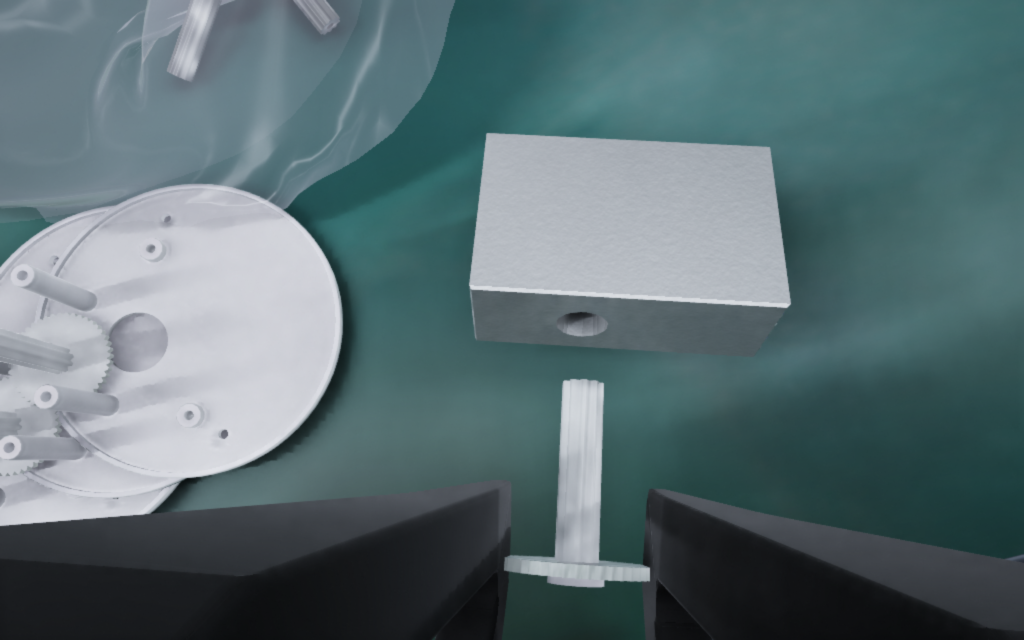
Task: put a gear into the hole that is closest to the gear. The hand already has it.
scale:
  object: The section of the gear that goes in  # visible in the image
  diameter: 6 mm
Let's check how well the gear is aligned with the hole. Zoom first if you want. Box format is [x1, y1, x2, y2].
[350, 110, 800, 560]
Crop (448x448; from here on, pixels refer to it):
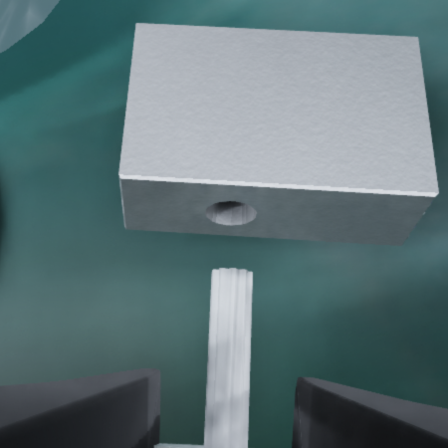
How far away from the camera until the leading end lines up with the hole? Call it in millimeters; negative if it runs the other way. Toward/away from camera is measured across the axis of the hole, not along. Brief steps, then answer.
Leading end at [232, 272], hole at [230, 213]
Gap along the axis ≈ 12.0 mm
Pushed straight in, it lands at [233, 199]
Its miss has a component of 13.8 px closer to the camera
Scale that way ≈ 3.08 px/mm
Offset = 13.8 / 3.08 = 4.5 mm
Answer: 4.5
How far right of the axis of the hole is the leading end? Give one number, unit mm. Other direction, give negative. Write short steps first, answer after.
Leading end at [232, 272], hole at [230, 213]
Gap along the axis ≈ 12.0 mm
Pushed straight in, it lands at [233, 199]
Its miss has a component of 2.8 px right
Scale that way ≈ 6.44 px/mm
Offset = 2.8 / 6.44 = 0.4 mm
Answer: 0.4
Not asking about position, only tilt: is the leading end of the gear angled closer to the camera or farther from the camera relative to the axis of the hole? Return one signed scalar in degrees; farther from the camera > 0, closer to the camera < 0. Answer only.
-12
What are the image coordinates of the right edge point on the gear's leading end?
[252, 273]
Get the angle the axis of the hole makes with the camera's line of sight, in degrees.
62°
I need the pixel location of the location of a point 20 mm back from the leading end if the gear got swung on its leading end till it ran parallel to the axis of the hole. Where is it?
[228, 411]
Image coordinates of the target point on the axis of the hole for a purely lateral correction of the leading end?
[228, 283]
